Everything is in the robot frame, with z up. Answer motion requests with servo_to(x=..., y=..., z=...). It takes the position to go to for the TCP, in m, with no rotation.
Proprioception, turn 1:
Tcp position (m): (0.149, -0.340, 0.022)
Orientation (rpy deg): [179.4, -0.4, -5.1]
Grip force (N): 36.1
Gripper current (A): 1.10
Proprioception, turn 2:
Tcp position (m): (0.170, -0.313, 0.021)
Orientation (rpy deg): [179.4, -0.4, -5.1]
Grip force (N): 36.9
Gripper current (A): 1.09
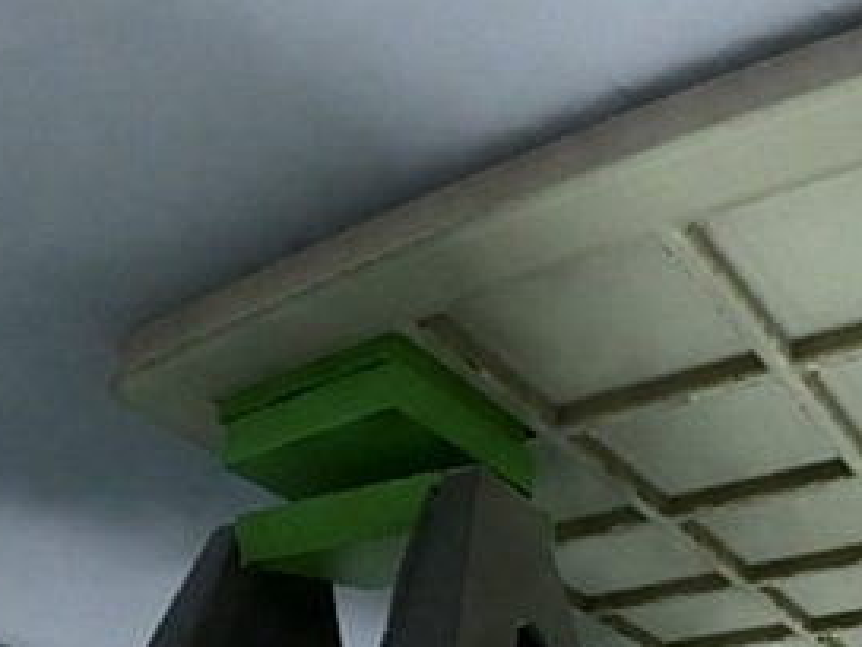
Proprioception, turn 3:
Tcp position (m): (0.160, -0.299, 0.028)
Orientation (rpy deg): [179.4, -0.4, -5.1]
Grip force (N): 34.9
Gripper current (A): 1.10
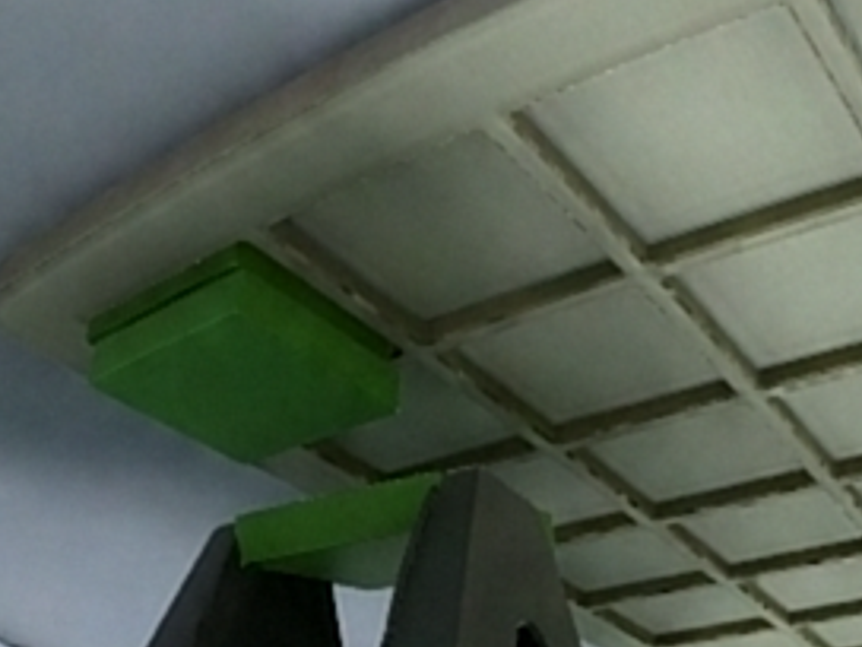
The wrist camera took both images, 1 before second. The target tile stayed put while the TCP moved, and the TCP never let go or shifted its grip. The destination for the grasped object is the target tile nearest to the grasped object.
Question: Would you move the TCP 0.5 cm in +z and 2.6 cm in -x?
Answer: servo_to(x=0.134, y=-0.299, z=0.033)
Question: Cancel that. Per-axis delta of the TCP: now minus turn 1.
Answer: (0.011, 0.041, 0.006)
